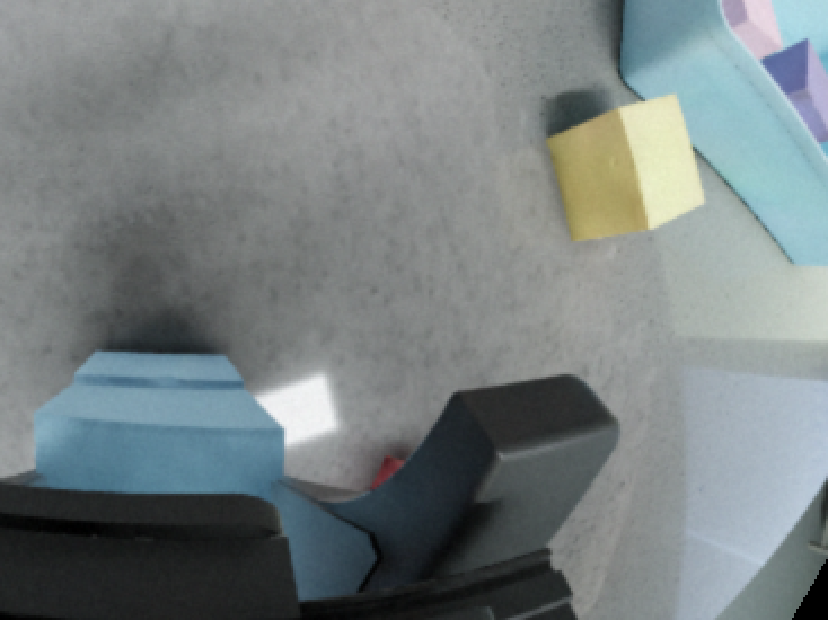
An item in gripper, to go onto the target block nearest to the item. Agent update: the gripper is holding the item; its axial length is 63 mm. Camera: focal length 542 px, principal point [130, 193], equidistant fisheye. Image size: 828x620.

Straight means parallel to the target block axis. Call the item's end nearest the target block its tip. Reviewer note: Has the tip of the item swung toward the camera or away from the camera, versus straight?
The tip has swung 4.3° away from the camera.
